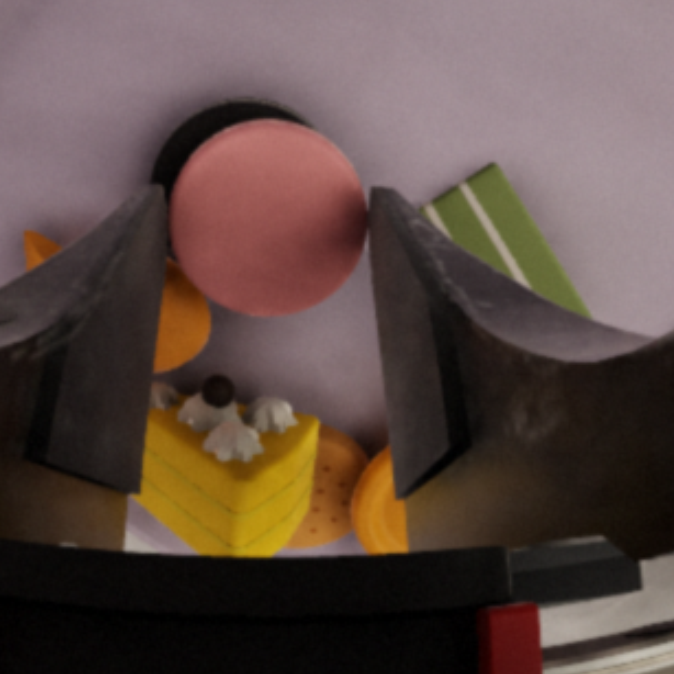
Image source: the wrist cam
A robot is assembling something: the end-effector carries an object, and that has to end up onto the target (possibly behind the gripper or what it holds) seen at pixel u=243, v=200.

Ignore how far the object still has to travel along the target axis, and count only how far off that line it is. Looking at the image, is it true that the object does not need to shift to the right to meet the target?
Yes
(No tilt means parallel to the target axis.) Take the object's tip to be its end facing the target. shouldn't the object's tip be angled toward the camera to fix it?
yes
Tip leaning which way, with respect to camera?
Away from the camera.
